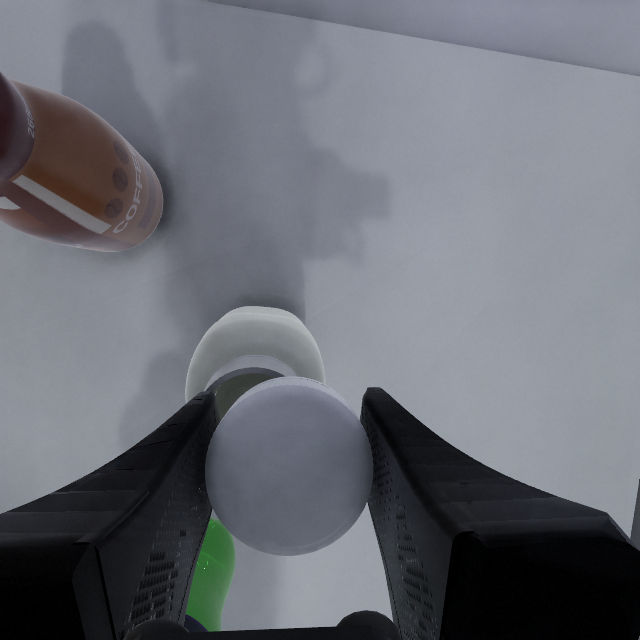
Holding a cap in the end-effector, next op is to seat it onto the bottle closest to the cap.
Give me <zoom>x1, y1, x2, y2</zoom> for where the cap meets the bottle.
<zoom>120, 310, 400, 590</zoom>
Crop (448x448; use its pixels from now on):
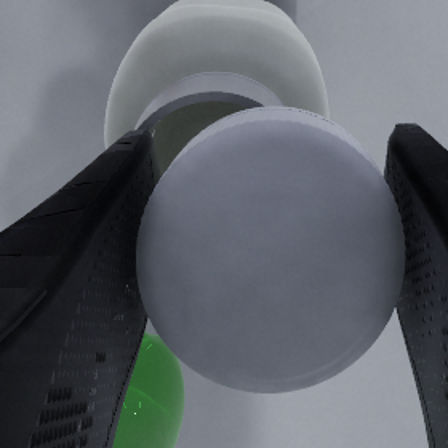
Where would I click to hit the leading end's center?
(273, 225)
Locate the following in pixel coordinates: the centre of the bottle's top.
(213, 183)
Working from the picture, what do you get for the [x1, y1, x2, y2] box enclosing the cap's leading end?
[154, 106, 390, 344]
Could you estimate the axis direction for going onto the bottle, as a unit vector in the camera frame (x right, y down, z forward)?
[-0.12, -0.09, 0.99]
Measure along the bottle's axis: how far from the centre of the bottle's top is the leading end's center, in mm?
11.4 mm
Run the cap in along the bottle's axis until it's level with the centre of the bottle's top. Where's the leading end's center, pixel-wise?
(270, 200)
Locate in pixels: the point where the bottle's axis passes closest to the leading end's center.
(211, 206)
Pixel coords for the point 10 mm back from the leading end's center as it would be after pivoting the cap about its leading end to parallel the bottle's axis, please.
(277, 250)
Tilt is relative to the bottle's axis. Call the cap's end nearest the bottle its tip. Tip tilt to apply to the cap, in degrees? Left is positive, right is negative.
+4°
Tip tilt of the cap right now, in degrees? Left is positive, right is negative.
-4°
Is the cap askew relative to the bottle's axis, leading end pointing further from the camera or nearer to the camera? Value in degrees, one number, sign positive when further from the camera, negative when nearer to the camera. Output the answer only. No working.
+7
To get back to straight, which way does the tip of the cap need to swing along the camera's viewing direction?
Toward the camera
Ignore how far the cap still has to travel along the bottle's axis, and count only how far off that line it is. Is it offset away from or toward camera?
Away
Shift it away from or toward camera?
Toward
